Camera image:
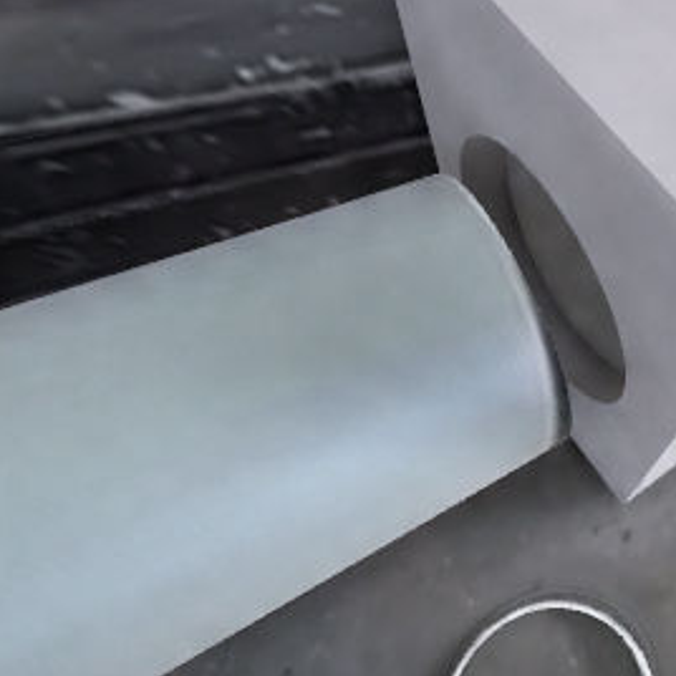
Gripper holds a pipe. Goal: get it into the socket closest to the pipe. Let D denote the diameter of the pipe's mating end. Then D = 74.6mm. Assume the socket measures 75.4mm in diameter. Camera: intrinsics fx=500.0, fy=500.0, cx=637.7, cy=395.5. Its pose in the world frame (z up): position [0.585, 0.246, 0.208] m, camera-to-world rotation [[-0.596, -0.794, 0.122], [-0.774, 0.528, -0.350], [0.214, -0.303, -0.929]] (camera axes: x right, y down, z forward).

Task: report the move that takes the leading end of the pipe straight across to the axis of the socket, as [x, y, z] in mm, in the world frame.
[0.6, 0.0, 5.6]
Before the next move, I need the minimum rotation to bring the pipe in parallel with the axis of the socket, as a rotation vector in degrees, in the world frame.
[-3, 0, 4]
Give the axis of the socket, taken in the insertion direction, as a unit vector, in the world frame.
[0.00, -1.00, 0.00]
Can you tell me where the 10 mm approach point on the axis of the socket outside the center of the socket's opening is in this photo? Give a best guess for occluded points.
(506, 302)
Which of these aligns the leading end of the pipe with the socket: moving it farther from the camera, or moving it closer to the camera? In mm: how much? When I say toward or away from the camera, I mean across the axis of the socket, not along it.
Unclear from this view: somewhere between 9.0 mm closer and 1.0 mm farther. A closer look or another angle would help.
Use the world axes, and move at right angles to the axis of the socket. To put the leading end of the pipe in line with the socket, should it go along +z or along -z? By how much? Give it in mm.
5.6 mm +z
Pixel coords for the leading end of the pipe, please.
(501, 318)
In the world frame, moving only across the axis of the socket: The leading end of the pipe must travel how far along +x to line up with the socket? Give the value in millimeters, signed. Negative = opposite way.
0.6
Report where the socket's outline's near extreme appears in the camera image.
(588, 256)
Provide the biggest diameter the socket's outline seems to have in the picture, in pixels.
303
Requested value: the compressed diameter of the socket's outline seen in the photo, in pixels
91
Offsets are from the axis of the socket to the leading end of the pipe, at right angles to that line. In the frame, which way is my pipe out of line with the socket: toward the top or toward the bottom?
bottom
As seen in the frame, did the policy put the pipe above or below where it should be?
Below
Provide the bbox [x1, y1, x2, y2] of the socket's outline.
[460, 135, 625, 403]
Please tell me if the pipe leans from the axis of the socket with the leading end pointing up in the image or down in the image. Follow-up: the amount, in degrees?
4° down
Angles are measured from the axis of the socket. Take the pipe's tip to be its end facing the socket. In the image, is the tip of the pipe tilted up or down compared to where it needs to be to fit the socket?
down
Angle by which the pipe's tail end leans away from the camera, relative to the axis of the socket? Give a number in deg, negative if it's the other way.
-1
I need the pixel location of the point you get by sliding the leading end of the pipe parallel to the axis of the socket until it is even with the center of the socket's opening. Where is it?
(539, 297)
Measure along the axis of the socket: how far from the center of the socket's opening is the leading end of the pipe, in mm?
12.1 mm
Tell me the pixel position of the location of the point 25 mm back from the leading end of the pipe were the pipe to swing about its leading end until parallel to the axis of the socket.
(414, 365)
